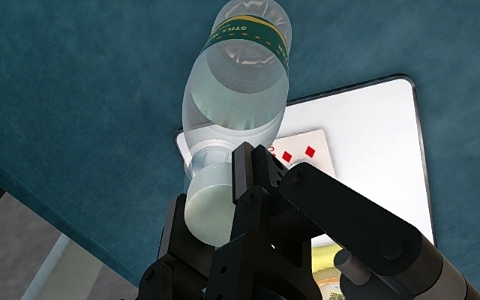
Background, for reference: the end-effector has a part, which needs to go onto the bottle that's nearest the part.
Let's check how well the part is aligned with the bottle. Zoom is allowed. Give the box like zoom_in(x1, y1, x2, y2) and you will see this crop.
zoom_in(130, 120, 280, 270)
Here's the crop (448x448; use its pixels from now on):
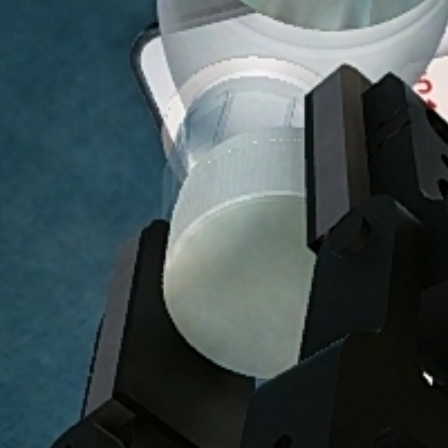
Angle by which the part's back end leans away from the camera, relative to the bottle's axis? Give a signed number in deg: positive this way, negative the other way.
-3
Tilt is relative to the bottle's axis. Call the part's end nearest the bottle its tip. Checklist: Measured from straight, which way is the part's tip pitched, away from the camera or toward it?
The tip is pitched 3° away from the camera.
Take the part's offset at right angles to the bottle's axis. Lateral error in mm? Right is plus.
5.9 mm
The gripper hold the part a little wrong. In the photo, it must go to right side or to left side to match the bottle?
Left side
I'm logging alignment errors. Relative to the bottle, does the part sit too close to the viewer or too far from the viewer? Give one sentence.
It sits too close to the viewer.
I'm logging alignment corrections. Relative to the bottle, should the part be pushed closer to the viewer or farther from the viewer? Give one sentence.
It should be pushed farther from the viewer.
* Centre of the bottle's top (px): (244, 211)
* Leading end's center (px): (285, 217)
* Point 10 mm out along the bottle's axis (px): (233, 255)
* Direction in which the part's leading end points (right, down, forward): [-0.01, -0.51, 0.86]
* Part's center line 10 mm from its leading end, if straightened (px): (276, 263)
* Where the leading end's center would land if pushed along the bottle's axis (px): (289, 199)
